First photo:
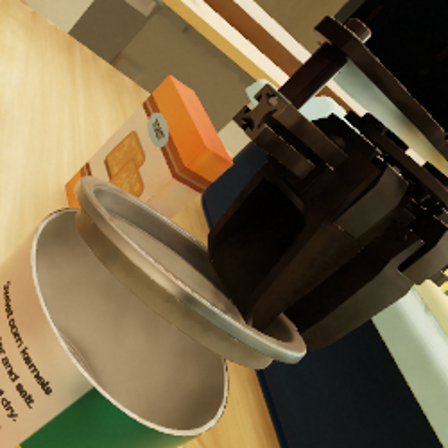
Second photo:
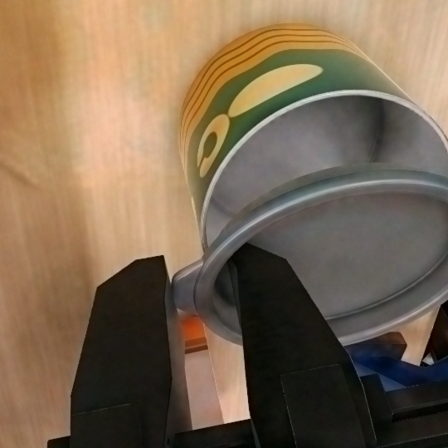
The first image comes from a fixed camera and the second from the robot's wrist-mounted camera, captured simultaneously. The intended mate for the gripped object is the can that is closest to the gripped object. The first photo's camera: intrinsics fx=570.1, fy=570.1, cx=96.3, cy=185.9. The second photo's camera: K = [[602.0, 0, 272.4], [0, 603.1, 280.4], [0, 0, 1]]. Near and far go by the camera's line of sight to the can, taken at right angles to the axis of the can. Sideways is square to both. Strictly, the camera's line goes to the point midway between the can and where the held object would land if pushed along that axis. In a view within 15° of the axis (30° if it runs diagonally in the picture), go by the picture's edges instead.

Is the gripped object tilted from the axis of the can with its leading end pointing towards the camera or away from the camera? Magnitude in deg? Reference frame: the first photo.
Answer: towards, 14°
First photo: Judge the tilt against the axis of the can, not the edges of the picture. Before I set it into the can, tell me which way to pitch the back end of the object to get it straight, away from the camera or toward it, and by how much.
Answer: Toward the camera by 14°
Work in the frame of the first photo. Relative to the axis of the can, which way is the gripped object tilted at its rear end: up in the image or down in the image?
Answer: up
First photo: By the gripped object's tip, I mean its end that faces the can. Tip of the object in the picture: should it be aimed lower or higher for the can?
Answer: higher
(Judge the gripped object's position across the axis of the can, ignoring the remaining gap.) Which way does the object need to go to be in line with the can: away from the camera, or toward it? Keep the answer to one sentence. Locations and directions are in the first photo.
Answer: It needs to go toward the camera.
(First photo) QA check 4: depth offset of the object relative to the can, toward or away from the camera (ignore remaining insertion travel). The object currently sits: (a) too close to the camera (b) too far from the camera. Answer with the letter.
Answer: b
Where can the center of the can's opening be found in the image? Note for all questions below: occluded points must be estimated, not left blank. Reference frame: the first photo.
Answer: x=136, y=308
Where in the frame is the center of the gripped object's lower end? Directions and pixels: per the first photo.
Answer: x=169, y=284
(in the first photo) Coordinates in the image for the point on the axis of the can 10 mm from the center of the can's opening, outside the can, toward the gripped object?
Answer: x=163, y=285
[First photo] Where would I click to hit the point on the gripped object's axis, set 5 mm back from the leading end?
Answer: x=181, y=268
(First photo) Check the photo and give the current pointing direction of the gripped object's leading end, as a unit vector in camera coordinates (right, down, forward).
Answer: [-0.58, 0.80, 0.16]
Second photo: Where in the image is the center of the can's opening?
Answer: x=333, y=220
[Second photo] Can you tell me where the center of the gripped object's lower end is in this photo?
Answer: x=334, y=251
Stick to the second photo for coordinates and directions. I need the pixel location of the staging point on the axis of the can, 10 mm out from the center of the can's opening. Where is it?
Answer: x=346, y=243
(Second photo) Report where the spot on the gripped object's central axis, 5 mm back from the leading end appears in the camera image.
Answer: x=339, y=269
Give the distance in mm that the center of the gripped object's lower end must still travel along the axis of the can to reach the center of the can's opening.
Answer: 9.9 mm
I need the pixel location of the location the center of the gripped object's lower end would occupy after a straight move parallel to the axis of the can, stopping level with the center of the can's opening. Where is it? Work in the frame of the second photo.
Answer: x=322, y=227
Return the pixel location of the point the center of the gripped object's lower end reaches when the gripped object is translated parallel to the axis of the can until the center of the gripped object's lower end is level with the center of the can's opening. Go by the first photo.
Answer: x=142, y=306
